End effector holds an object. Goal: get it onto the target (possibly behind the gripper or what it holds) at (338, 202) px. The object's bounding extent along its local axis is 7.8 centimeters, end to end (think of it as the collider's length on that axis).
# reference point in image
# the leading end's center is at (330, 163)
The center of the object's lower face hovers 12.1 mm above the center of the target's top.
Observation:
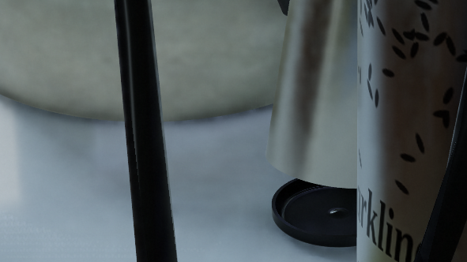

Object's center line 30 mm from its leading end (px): (349, 46)
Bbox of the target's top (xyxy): [271, 170, 405, 236]
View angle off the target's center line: 60.6 degrees
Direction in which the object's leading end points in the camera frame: [-0.14, 0.93, 0.34]
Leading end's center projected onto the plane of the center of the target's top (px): (330, 207)

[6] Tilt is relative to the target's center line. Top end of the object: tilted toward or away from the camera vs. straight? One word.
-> away

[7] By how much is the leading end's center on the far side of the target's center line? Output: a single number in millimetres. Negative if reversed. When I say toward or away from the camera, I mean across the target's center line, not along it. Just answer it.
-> -2.1

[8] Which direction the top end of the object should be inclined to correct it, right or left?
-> It should be inclined to the left.

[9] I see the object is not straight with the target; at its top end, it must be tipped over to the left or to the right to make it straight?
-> It must be tipped to the left.

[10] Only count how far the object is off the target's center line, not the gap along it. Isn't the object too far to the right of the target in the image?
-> No

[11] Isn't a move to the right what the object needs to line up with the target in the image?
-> Yes
